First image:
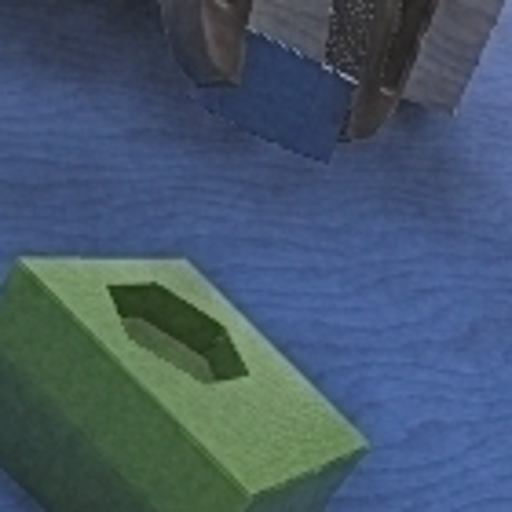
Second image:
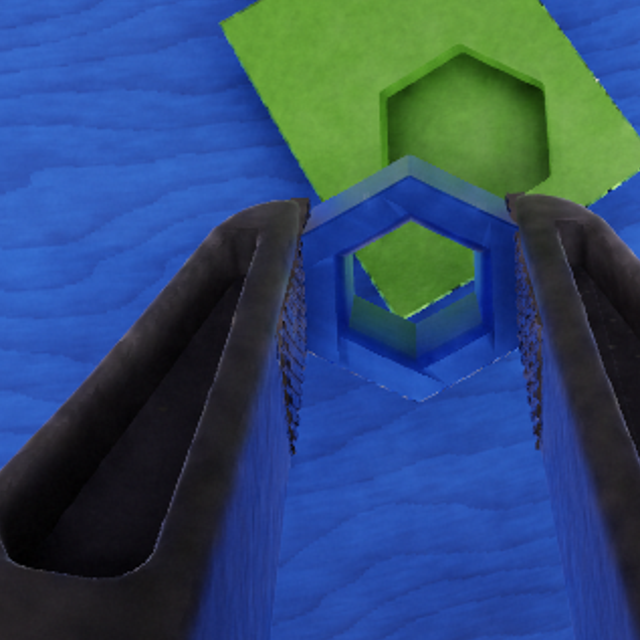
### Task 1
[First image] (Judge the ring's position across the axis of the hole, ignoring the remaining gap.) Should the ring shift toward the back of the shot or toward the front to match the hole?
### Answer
Toward the front
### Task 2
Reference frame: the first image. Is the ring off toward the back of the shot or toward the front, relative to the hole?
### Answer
Toward the back
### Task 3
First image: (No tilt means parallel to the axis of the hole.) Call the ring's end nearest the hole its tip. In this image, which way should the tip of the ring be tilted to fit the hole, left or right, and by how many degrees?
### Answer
Left, 12 degrees
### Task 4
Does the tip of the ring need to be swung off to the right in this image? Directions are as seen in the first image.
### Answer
No.
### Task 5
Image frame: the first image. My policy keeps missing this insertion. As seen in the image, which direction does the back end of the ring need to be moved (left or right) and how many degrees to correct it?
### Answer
Right, 12 degrees
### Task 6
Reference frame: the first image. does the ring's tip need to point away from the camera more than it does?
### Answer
yes
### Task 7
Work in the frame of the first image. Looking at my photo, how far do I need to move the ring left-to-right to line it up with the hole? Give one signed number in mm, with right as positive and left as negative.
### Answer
+5 mm
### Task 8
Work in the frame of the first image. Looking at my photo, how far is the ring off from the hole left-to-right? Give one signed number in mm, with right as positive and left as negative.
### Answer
-5 mm
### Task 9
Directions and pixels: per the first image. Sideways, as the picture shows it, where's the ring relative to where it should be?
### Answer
Too far left
